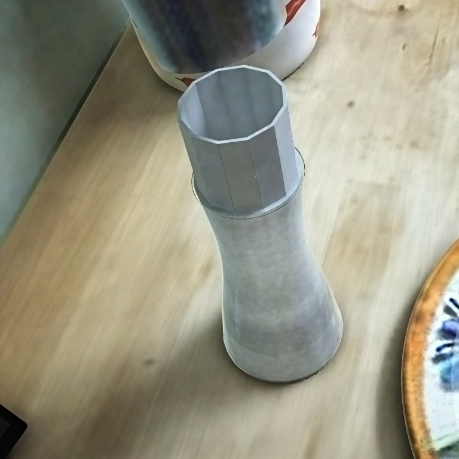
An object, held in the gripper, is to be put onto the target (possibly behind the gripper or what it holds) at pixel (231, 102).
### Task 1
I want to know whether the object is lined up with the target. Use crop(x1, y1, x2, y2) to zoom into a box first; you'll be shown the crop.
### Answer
crop(100, 0, 360, 260)
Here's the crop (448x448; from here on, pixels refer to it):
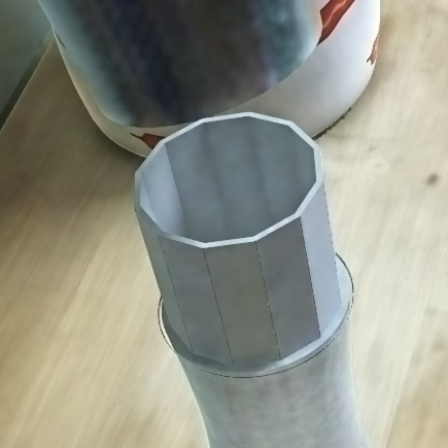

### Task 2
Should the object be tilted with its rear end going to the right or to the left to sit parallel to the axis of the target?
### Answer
Right

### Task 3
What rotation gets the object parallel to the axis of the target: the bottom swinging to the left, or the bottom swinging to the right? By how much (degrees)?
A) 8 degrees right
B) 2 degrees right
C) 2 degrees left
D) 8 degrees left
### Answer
D

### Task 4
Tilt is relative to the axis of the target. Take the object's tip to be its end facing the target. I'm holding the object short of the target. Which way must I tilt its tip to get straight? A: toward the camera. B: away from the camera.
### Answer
B

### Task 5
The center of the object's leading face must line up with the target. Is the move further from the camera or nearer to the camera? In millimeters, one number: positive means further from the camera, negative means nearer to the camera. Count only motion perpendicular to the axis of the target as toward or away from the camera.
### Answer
-2.7

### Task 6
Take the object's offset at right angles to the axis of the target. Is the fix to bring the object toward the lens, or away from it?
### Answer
Toward the lens, 2.7 mm.
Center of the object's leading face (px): [208, 60]
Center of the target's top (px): [226, 177]
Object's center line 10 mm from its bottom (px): [191, 15]
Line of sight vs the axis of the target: 48 degrees
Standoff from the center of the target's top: 28.9 mm
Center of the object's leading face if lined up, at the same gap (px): [202, 70]
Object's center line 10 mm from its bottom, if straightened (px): [199, 19]
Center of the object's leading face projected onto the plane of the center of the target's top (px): [231, 167]
